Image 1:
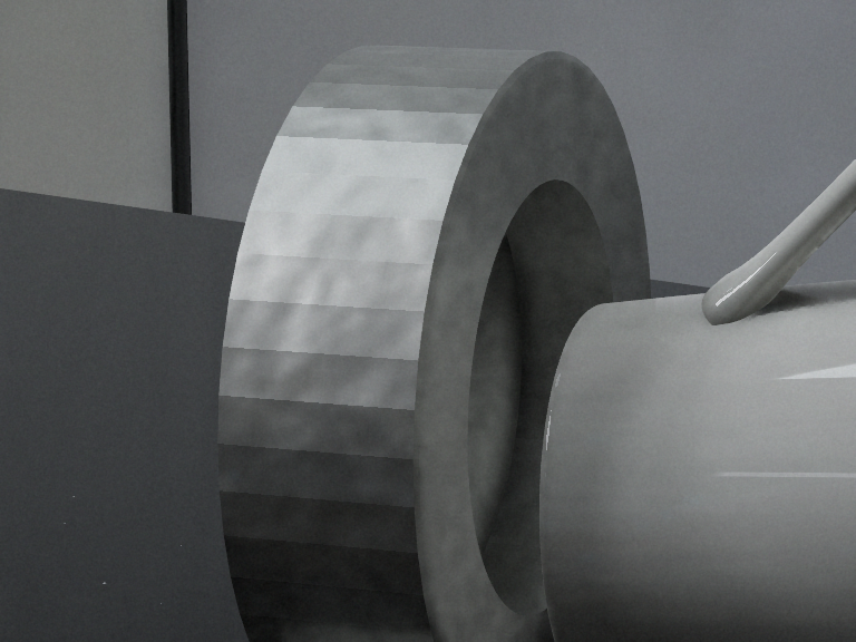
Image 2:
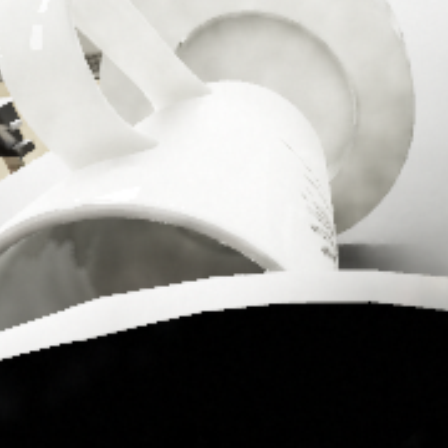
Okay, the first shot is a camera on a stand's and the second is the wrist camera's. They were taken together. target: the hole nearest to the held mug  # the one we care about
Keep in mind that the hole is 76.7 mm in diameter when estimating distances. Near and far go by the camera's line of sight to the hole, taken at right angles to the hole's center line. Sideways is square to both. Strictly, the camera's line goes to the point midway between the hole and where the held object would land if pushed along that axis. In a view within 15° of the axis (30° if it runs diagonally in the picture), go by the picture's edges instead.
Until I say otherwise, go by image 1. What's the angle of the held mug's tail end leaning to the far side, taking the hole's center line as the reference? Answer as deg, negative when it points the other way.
1
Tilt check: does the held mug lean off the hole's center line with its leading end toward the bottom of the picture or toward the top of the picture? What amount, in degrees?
4° down
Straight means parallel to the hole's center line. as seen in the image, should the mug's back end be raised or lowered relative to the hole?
it should be lowered.
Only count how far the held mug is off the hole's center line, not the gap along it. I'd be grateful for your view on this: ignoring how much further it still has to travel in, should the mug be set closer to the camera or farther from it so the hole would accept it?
farther
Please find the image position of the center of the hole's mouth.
(546, 397)
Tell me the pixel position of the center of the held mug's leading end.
(599, 503)
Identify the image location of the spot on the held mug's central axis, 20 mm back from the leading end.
(711, 504)
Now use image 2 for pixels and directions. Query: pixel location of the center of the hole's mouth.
(258, 117)
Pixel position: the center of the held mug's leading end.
(237, 172)
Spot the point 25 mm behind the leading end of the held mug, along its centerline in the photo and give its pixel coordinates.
(227, 197)
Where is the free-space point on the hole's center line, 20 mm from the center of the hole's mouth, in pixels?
(250, 136)
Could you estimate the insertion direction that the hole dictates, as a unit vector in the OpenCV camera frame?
[0.03, -0.59, 0.81]
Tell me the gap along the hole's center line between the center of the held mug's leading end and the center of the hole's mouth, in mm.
13
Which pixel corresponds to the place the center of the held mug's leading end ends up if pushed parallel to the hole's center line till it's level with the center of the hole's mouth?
(243, 158)
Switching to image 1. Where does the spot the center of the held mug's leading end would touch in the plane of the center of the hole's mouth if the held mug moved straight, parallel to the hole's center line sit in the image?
(526, 496)
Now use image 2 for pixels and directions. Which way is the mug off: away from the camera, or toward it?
away
